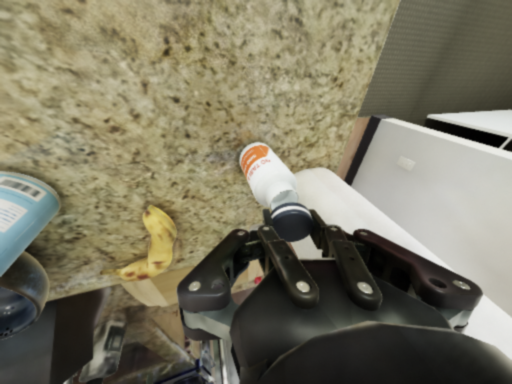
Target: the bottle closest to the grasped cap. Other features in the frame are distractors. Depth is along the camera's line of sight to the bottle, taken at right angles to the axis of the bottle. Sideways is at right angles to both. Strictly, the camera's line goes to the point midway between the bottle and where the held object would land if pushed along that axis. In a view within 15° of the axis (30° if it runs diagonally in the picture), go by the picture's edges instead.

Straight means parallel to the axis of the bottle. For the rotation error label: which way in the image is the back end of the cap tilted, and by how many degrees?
Left, 14°

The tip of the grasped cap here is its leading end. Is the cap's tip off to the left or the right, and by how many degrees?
The right, 14°

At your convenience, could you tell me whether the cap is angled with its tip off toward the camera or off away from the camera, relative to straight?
Away

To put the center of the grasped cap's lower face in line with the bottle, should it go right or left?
right

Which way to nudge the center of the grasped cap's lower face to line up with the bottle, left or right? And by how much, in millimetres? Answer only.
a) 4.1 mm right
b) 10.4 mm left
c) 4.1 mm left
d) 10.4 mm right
a

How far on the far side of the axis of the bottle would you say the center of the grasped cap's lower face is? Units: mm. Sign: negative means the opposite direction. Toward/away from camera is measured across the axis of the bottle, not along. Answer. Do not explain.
+5.2

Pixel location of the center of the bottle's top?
(284, 202)

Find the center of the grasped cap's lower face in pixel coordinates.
(289, 217)

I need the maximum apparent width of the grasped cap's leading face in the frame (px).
41 px

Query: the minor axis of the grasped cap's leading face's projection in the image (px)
29 px

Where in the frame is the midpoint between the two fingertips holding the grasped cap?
(288, 217)

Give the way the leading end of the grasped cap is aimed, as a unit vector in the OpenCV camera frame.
[0.00, -0.59, 0.81]

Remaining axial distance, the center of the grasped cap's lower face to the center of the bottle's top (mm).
15.6 mm

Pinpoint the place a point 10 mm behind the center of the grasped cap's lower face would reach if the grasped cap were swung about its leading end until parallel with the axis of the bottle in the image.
(294, 225)

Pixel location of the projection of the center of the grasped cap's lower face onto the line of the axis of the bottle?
(291, 212)

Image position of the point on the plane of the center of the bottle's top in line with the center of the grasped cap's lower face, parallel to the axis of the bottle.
(282, 207)
